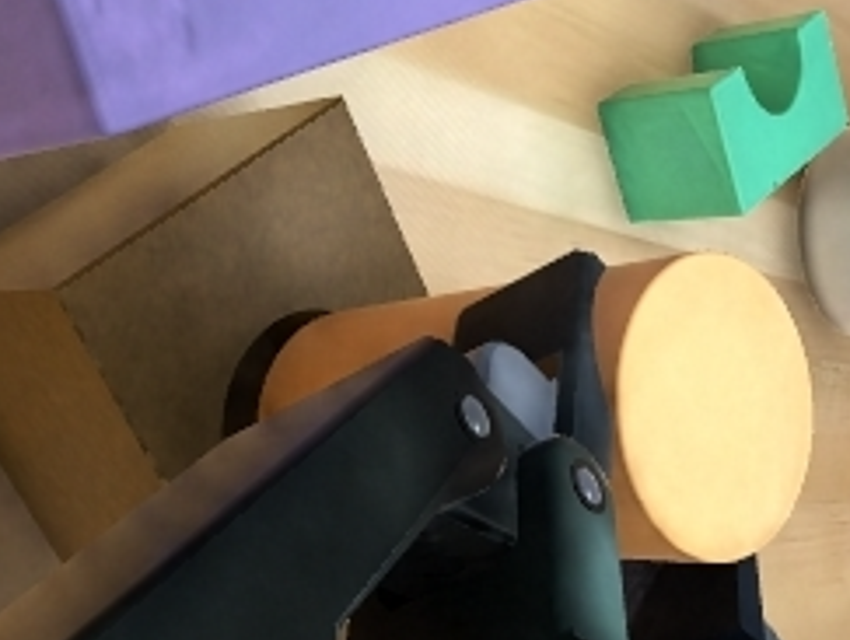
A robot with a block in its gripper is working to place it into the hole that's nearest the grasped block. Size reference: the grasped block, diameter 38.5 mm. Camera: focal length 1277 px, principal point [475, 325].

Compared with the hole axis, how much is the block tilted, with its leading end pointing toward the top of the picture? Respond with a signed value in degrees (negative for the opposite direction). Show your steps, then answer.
Leading end at [355, 424]
50 mm back along its center line: [573, 412]
If it were straight, that would be at [602, 439]
The difference has a component of 25.1 px toward the top of the picture
At about 7.28 px/mm, that's 25.1 / 7.28 = 3.4 mm
Its rear end leans asin(3.4 / 50) = 4° that way, so its leading end points toward the bottom of the picture
Answer: -4
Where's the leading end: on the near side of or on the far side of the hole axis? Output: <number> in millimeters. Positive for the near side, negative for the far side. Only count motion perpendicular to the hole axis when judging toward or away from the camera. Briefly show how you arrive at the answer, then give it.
Leading end at [355, 424], hole at [315, 423]
Gap along the axis ≈ 9.3 mm
Pushed straight in, it lands at [317, 422]
Its miss has a component of 1.9 px to the far side
Scale that way ≈ 4.43 px/mm
Offset = 1.9 / 4.43 = 0.4 mm
Answer: -0.4
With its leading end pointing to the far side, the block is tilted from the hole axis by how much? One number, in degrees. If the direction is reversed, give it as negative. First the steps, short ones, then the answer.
If it were straight, the block would be seen about 43° from end-on
It's seen about 36° from end-on
Its rear end leans 43 - 36 = 7° to the near side, so its leading end points to the far side
Answer: 7
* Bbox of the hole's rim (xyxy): [221, 309, 397, 538]
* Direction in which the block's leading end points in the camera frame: [-0.66, 0.09, 0.74]
